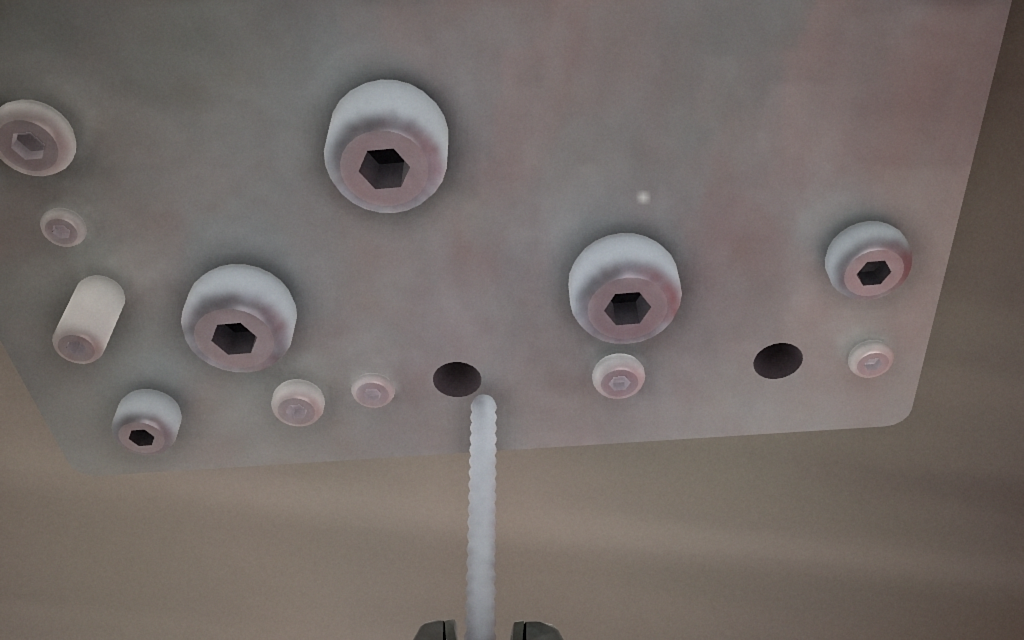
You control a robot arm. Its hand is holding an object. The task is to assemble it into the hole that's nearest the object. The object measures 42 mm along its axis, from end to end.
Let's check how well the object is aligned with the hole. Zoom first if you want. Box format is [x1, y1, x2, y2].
[320, 300, 600, 580]
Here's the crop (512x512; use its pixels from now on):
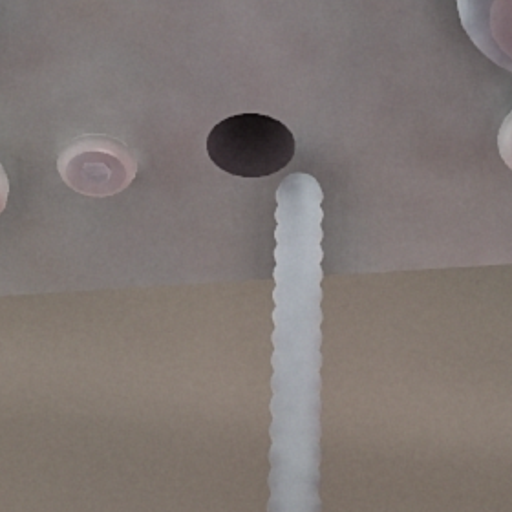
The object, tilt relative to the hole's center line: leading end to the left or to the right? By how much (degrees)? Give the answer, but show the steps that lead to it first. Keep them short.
Leading end at (299, 186)
20 mm back along its center line: (295, 414)
If it were straight, that would be at (298, 418)
The difference has a component of 2.4 px to the left
At about 16.31 px/mm, that's 2.4 / 16.31 = 0.1 mm
Its rear end leans asin(0.1 / 20) = 0° that way
Answer: 0 degrees
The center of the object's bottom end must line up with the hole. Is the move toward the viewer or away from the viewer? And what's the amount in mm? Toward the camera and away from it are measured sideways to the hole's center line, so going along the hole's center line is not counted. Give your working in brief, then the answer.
Leading end at (299, 186), hole at (250, 145)
Gap along the axis ≈ 1.6 mm
Pushed straight in, it lands at (299, 170)
Its miss has a component of 23.8 px away from the viewer
Scale that way ≈ 10.28 px/mm
Offset = 23.8 / 10.28 = 2.3 mm
Answer: Toward, 2.3 mm
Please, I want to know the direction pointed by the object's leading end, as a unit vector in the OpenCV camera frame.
[-0.01, -0.63, 0.77]
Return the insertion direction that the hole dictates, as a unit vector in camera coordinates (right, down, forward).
[-0.02, -0.65, 0.76]
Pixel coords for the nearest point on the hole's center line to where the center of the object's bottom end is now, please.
(250, 162)
